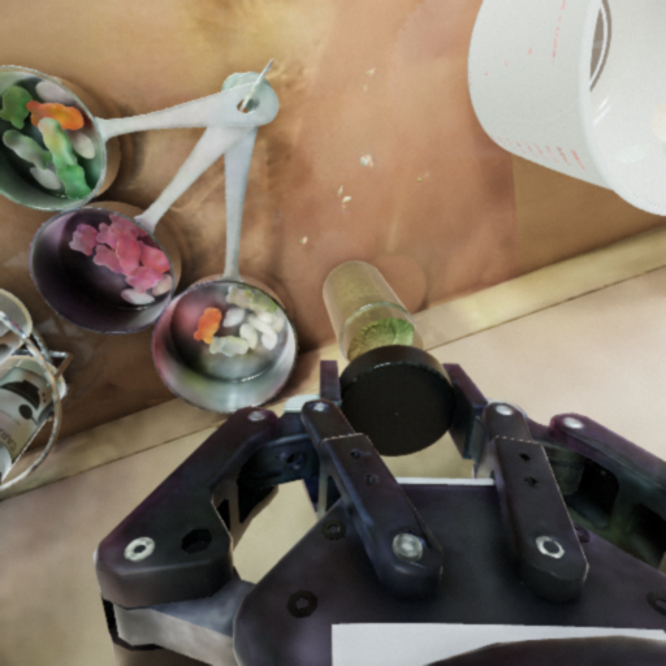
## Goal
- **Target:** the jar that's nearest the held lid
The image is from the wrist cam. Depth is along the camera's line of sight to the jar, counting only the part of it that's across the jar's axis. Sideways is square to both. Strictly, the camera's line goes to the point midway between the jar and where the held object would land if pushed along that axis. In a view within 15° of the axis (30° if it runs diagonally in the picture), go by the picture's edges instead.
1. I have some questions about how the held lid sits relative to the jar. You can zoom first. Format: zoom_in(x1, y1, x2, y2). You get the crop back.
zoom_in(250, 250, 480, 480)
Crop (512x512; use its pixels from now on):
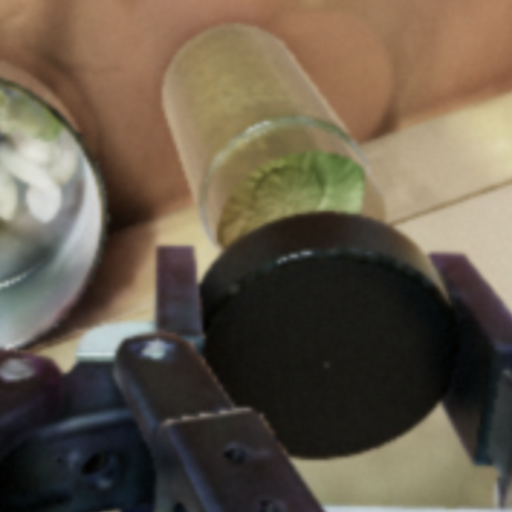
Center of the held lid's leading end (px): (315, 319)
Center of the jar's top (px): (288, 202)
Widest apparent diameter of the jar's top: 154 px
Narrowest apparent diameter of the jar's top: 129 px
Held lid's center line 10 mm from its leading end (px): (324, 355)
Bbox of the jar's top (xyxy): [212, 133, 363, 267]
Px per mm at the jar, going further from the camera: 3.5
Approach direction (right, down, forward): [-0.15, -0.46, 0.87]
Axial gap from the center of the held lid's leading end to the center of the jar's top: 59 mm
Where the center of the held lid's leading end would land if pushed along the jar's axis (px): (247, 170)
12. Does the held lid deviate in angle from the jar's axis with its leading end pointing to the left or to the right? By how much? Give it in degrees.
6.9° right
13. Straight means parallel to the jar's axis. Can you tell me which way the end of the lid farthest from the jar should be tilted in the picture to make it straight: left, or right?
Right
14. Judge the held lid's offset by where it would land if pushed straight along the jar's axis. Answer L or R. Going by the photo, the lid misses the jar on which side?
L
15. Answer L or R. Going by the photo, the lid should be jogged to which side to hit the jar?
R
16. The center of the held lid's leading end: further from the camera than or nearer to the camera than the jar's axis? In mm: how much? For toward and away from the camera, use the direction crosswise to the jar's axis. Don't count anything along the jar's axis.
13 mm nearer
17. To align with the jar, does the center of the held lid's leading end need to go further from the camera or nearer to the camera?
Further
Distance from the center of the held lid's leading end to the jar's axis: 14 mm
